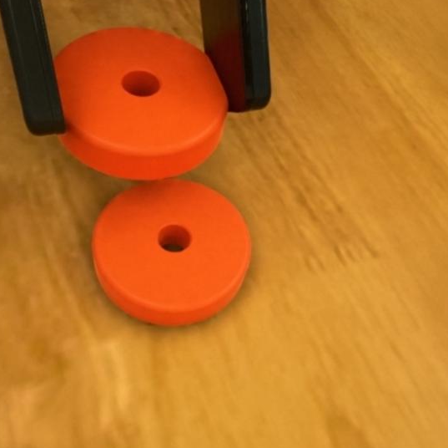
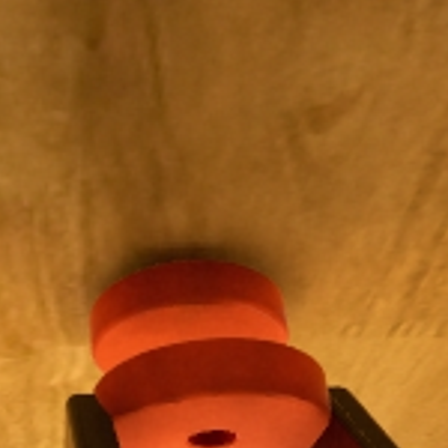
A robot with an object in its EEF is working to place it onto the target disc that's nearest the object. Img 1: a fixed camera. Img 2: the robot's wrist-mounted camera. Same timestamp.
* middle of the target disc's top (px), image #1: (174,237)
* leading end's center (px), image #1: (140,116)
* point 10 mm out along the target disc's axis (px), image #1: (177,212)
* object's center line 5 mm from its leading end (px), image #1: (140,99)
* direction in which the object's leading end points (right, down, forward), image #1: [-0.18, 0.51, 0.84]
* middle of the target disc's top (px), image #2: (189,352)
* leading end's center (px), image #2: (205,385)
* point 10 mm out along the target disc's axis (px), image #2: (194,399)
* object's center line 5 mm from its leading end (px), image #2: (209,413)
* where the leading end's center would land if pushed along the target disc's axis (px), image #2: (194,292)
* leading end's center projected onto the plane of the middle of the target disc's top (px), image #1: (139,170)
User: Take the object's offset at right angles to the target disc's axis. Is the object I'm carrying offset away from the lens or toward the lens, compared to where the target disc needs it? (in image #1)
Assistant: It's offset away from the lens.
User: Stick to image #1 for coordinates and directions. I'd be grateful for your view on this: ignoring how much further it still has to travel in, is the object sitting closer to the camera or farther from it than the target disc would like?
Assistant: farther
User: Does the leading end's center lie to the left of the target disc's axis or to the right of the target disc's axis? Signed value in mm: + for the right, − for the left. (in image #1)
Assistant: -9
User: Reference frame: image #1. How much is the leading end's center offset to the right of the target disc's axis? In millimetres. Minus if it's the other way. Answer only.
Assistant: -9
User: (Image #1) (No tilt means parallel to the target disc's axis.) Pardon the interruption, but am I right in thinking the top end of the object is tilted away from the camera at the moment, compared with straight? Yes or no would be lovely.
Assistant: No
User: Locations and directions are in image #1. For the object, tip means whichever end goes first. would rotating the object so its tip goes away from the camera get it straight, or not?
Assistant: no
